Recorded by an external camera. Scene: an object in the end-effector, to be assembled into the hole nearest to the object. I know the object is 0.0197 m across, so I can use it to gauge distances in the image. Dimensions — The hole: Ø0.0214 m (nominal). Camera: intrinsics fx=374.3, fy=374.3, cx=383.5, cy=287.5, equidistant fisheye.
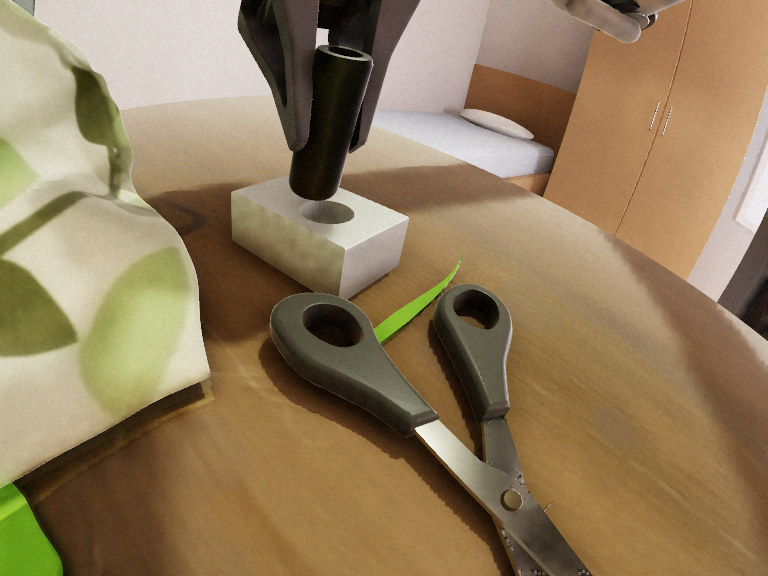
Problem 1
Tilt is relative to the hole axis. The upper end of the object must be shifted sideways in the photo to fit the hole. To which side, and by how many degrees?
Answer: Left, 5°
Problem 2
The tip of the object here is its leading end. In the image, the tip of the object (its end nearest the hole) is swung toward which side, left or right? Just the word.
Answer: left
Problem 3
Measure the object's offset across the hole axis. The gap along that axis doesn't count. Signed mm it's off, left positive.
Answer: 6 mm
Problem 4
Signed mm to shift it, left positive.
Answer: -6 mm
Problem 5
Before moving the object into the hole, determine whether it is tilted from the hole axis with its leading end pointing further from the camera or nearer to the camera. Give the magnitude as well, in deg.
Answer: Further, 12 deg
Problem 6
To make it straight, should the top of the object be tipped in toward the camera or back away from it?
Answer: It should be tipped 12 degrees back away from the camera.
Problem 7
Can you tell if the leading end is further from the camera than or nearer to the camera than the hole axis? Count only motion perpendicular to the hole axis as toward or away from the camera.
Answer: Further
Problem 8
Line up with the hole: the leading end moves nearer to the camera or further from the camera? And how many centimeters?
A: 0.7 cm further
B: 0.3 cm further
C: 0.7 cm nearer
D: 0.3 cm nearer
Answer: C
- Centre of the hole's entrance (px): x=326, y=211
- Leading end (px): x=312, y=186
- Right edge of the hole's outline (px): x=354, y=214
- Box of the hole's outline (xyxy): [298, 200, 354, 224]
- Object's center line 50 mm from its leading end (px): x=341, y=64
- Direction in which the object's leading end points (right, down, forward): [-0.28, 0.65, 0.70]
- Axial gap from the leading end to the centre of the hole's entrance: 0.7 cm
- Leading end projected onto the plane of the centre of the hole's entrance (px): x=311, y=202
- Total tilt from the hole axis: 13 deg
